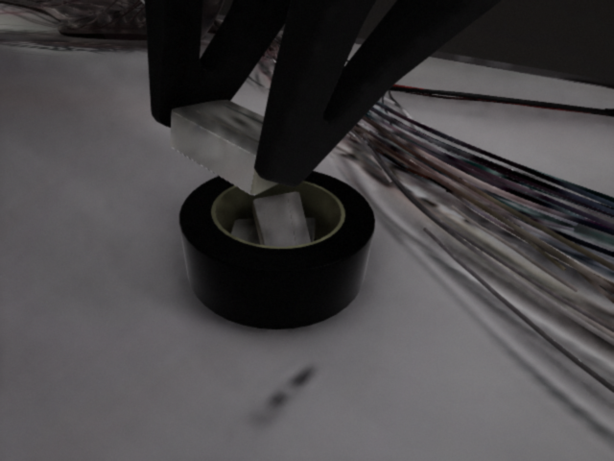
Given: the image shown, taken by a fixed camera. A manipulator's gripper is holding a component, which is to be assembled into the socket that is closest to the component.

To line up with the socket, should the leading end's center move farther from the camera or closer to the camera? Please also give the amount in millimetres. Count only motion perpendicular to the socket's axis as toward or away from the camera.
Farther, 14 mm
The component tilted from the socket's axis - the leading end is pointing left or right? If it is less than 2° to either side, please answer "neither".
Left
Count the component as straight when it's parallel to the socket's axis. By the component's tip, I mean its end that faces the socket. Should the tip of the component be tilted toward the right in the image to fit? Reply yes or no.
yes
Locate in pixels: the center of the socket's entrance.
[279, 207]
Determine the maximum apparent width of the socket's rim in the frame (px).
126 px
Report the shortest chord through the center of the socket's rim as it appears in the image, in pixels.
67 px
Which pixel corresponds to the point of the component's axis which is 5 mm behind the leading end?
[237, 138]
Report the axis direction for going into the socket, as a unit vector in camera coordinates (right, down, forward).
[-0.06, 0.81, 0.58]
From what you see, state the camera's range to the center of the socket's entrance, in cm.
11.1 cm
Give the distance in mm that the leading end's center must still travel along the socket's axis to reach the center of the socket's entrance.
22 mm
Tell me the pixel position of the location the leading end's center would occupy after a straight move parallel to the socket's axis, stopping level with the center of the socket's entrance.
[238, 236]
